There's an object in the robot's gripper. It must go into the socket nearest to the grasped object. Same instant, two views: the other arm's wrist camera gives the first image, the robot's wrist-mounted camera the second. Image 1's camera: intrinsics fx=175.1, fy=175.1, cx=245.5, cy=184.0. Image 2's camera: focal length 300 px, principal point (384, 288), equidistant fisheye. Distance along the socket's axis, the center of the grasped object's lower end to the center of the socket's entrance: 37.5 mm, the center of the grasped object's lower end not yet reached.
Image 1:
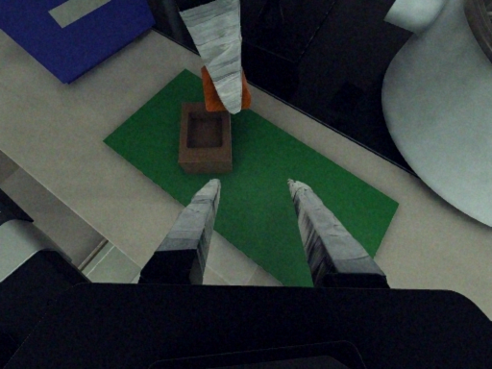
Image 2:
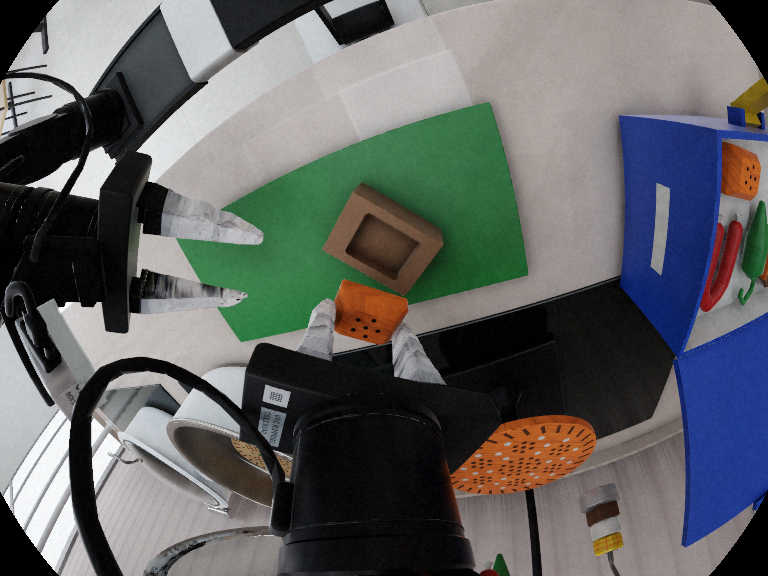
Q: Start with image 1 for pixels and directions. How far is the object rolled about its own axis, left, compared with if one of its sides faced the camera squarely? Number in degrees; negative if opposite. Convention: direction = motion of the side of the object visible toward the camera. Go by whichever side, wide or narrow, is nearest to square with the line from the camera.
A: -6.5

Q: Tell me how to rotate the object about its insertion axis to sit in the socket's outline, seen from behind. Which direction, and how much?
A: Clockwise, 7.3 degrees

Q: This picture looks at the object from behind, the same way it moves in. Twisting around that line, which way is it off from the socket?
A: Counterclockwise.

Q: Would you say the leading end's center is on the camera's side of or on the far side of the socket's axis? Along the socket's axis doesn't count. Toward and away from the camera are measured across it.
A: far side

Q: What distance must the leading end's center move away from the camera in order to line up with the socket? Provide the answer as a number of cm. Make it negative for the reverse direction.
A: -0.40

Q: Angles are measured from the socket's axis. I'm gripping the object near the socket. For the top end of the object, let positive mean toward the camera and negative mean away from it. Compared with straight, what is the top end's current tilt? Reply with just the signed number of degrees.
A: -9.2

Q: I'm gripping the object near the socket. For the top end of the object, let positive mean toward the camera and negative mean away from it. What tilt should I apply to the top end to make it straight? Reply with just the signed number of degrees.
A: 9.2

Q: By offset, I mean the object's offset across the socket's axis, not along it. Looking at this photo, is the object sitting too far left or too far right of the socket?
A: It's sitting too far right.

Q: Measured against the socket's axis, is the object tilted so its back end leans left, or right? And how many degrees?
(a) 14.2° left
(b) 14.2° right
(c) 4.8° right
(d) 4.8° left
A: c
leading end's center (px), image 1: (225, 94)
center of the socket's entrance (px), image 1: (204, 128)
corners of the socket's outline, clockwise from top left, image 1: (188, 111), (221, 110), (222, 147), (186, 148)
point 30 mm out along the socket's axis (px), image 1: (198, 108)
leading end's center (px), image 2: (367, 306)
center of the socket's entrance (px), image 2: (382, 248)
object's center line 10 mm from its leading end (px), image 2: (366, 317)
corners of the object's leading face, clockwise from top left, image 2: (343, 277), (407, 297), (387, 331), (328, 315)
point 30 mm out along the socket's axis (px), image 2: (375, 267)
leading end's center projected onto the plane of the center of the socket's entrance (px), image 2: (375, 278)
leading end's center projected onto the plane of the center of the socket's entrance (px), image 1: (228, 121)

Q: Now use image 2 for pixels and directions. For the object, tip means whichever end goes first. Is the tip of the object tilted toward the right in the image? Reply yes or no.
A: no

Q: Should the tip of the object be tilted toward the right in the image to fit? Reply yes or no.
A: yes
